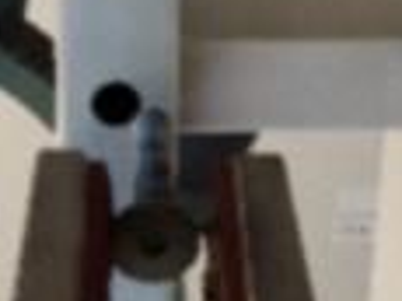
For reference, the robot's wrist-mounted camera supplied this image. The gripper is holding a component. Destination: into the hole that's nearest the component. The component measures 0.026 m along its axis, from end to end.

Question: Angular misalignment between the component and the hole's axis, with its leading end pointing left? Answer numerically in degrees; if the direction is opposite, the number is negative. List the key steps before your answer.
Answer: Leading end at (151, 122)
20 mm back along its center line: (153, 213)
If it were straight, that would be at (155, 209)
The difference has a component of 2.1 px left
At about 8.92 px/mm, that's 2.1 / 8.92 = 0.2 mm
Its rear end leans asin(0.2 / 20) = 1° that way, so its leading end points right
=> -1

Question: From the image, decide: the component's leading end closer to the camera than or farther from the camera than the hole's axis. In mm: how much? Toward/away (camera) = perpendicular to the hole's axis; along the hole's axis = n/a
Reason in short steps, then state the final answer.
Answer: Leading end at (151, 122), hole at (116, 103)
Gap along the axis ≈ 1.9 mm
Pushed straight in, it lands at (151, 114)
Its miss has a component of 11.5 px farther from the camera
Scale that way ≈ 7.08 px/mm
Offset = 11.5 / 7.08 = 1.6 mm
=> 1.6 mm farther
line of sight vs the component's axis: 30°
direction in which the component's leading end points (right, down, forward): [-0.02, -0.32, 0.95]
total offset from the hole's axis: 4.7 mm
